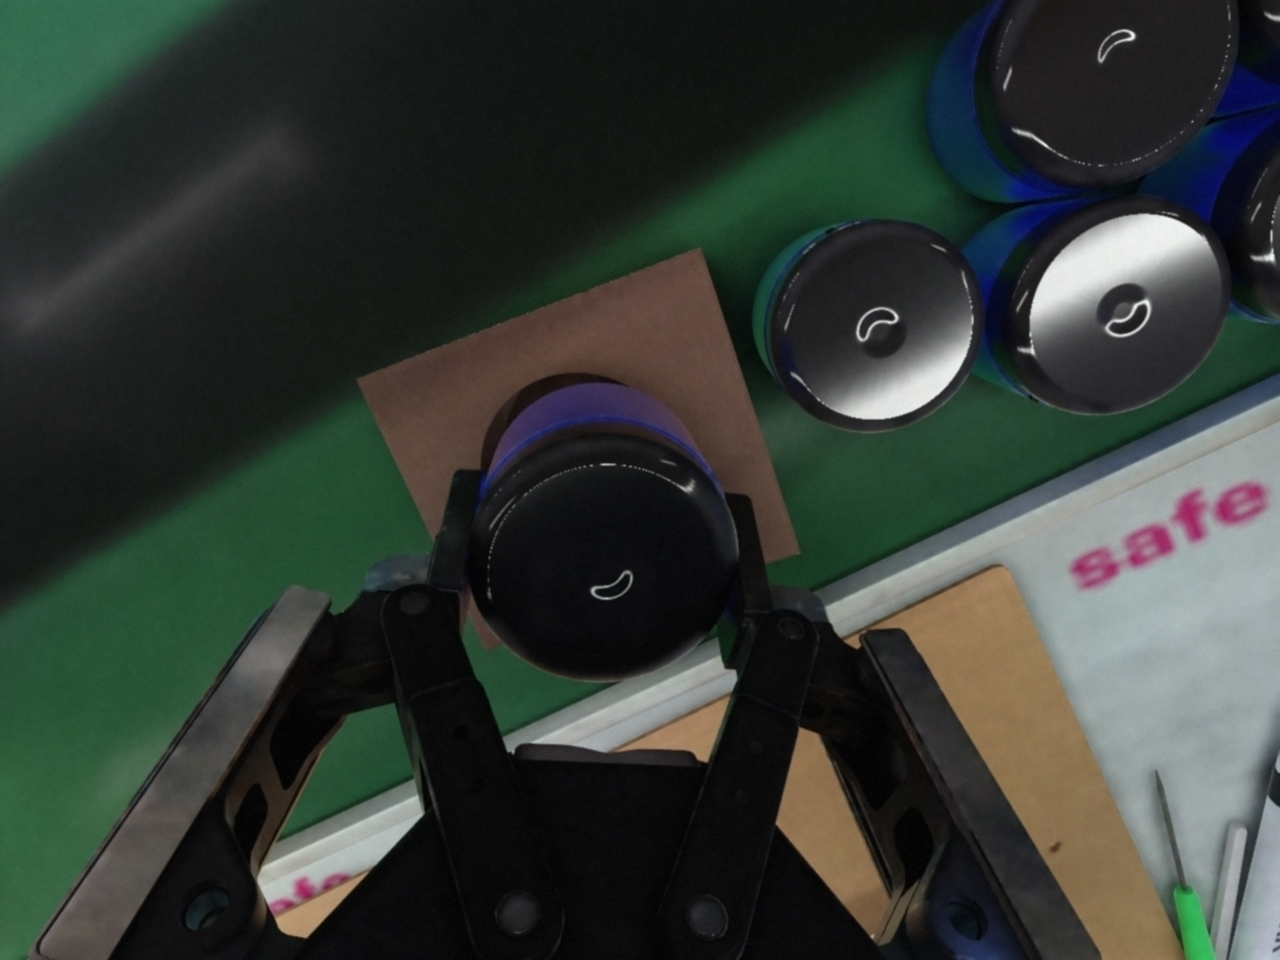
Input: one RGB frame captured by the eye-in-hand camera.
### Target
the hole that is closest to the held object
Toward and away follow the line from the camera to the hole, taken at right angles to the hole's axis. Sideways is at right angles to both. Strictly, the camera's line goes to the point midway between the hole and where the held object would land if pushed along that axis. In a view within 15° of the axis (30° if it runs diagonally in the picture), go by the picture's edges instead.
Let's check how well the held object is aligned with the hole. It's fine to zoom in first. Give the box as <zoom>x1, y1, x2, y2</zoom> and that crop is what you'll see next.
<zoom>410, 280, 800, 670</zoom>
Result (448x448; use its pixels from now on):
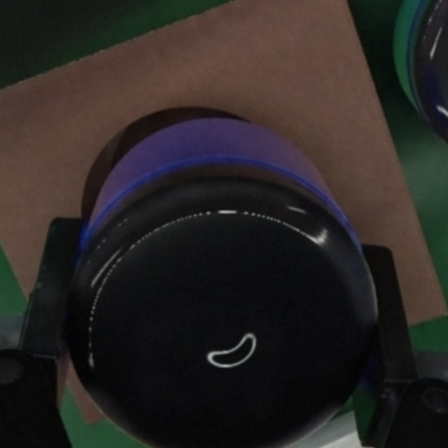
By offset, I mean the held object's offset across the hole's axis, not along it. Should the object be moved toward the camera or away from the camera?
away from the camera
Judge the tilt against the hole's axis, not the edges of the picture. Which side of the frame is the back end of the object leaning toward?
Right
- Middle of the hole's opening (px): (195, 221)
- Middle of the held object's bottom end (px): (215, 238)
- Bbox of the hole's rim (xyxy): [81, 106, 310, 327]
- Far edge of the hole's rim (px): (155, 319)
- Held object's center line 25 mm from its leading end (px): (219, 277)
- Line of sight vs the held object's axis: 20°
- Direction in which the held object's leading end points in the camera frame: [-0.09, -0.33, 0.94]
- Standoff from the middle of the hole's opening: 15 mm
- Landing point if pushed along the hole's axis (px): (222, 219)
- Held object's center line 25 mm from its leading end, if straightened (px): (203, 274)
